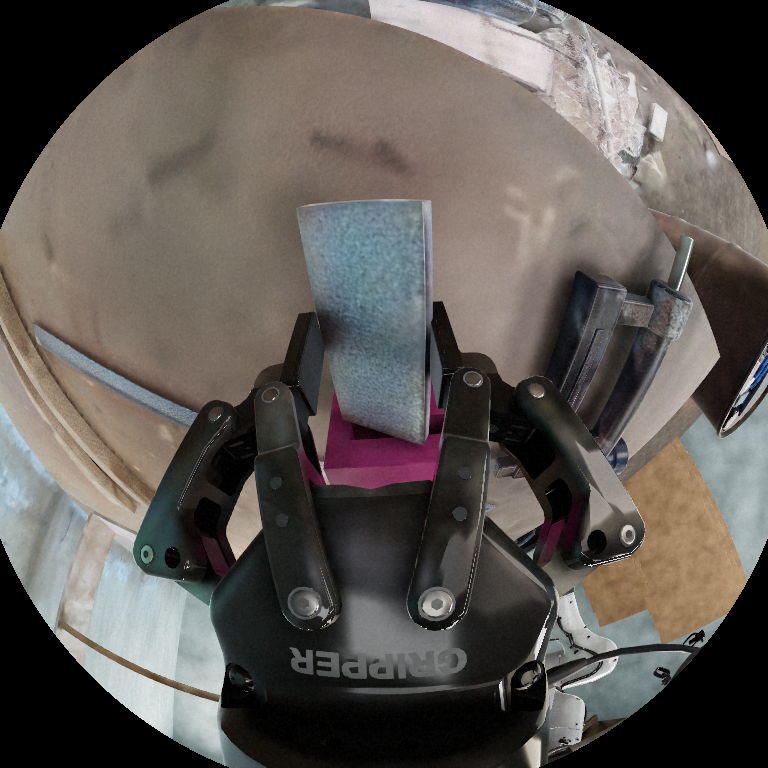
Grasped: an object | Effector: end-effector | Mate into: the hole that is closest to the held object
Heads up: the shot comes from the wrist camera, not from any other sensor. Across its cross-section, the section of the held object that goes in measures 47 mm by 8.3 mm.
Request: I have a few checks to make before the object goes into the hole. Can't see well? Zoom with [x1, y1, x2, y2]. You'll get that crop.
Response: [190, 100, 590, 500]
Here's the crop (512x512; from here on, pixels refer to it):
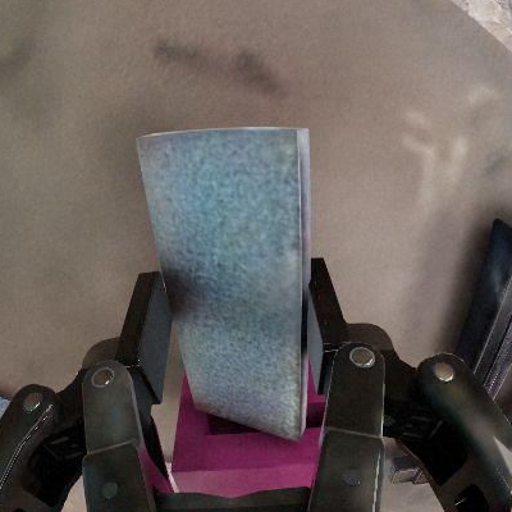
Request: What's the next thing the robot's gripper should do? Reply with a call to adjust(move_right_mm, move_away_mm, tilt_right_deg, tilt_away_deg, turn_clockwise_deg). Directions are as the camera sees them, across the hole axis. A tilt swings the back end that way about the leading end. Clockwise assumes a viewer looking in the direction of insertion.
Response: adjust(8.0, 0.1, 0, 0, -27)
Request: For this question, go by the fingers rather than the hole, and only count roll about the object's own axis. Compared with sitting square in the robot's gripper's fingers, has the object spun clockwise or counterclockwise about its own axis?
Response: clockwise
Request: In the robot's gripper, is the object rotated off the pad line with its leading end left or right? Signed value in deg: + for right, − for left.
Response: 0
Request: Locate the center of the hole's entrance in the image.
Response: (268, 418)
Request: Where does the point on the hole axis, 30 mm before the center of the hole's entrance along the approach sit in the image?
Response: (265, 363)
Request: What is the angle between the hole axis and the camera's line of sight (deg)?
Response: 41°
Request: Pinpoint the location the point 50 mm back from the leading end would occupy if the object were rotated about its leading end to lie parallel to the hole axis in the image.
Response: (237, 315)
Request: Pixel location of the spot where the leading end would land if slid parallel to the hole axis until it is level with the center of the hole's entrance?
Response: (248, 420)
